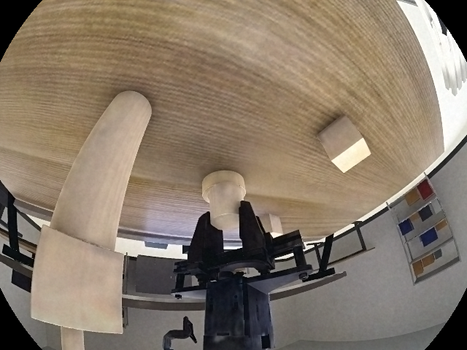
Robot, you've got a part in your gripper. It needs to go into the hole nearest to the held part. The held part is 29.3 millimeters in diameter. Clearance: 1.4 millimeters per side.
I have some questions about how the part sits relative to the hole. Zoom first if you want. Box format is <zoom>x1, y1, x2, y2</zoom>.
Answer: <zoom>170, 140, 270, 240</zoom>
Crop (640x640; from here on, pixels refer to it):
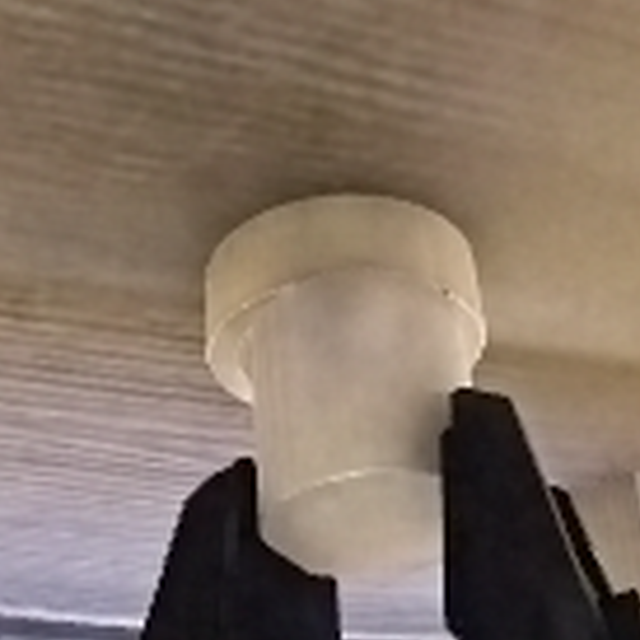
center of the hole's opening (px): (346, 356)
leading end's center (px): (355, 335)
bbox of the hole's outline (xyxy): [236, 295, 454, 408]
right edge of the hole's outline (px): (456, 346)
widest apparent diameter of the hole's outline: 219 px
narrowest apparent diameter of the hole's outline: 111 px
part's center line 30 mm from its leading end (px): (377, 524)
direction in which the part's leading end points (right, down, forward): [-0.11, -0.73, 0.67]
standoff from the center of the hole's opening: 3.2 mm
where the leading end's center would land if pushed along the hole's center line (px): (354, 316)
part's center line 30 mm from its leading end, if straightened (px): (374, 534)
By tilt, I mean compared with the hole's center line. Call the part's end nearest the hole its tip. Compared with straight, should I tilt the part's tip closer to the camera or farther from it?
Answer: Closer to the camera.
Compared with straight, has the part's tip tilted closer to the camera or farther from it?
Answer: Farther from the camera.
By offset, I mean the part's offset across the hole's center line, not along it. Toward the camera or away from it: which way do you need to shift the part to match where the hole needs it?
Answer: Away
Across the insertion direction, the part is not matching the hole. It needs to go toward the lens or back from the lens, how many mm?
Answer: Back from the lens, 11.1 mm.
